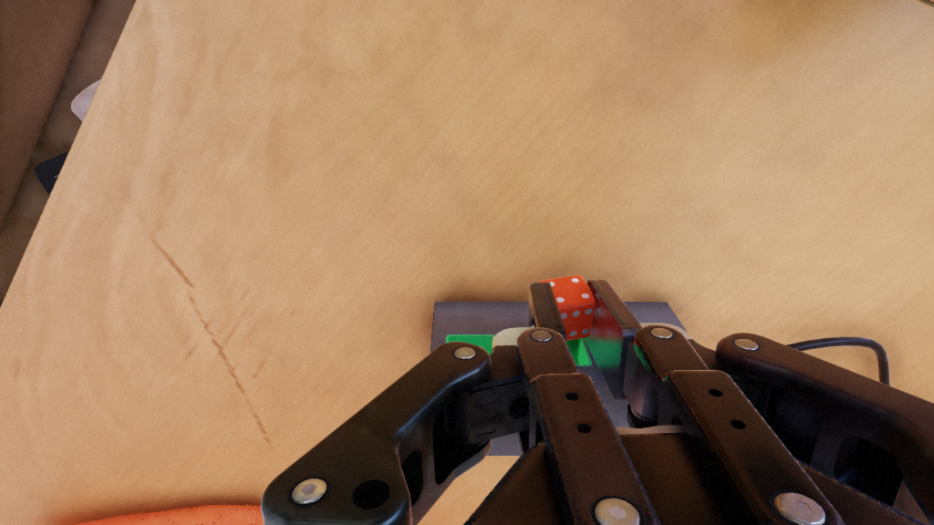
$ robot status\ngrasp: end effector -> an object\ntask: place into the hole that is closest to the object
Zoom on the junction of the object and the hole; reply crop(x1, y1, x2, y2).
crop(500, 250, 620, 370)
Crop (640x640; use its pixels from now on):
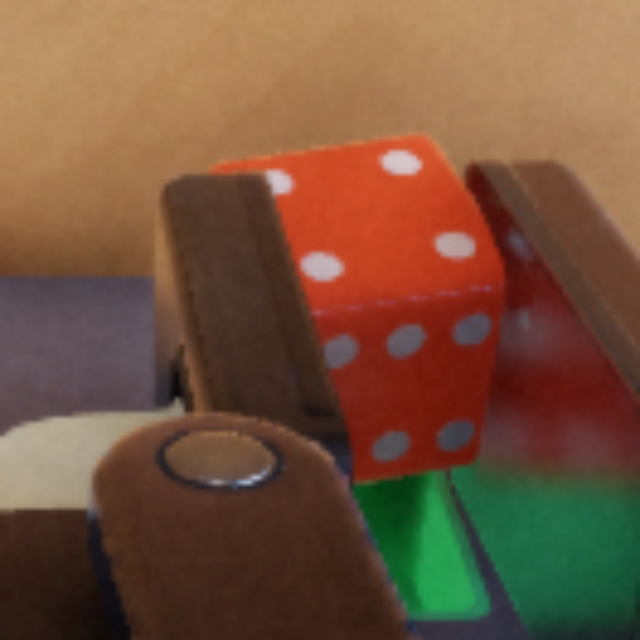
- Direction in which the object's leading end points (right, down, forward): [0.02, 0.82, 0.58]
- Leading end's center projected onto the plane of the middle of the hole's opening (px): x=328, y=501

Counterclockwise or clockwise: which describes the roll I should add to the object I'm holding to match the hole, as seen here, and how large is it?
Clockwise, 12°.

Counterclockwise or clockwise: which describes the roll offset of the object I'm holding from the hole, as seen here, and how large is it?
Counterclockwise, 12°.

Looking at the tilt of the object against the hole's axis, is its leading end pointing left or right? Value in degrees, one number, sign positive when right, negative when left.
-1
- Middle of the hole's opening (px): x=325, y=531
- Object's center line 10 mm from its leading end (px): x=353, y=282

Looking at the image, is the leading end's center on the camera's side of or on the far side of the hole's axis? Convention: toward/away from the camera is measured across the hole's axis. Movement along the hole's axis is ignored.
Far side
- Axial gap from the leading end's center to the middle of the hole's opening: 7.2 mm
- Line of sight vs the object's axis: 49 degrees

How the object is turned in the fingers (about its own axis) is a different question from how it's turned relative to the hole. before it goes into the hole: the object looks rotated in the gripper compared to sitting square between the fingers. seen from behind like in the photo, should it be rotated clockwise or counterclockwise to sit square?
clockwise

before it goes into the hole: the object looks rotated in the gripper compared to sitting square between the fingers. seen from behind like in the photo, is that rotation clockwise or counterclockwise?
counterclockwise
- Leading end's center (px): x=338, y=406
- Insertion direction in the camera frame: [-0.01, 0.89, 0.45]

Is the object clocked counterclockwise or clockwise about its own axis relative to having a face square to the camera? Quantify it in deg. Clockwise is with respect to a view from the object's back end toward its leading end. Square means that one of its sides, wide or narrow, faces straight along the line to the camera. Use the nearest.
26 degrees counterclockwise

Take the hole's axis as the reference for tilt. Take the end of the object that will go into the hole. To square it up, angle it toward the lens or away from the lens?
Toward the lens

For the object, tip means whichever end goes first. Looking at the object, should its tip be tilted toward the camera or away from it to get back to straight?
toward
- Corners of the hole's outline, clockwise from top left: x=183, y=458, x=426, y=458, x=480, y=611, x=216, y=611
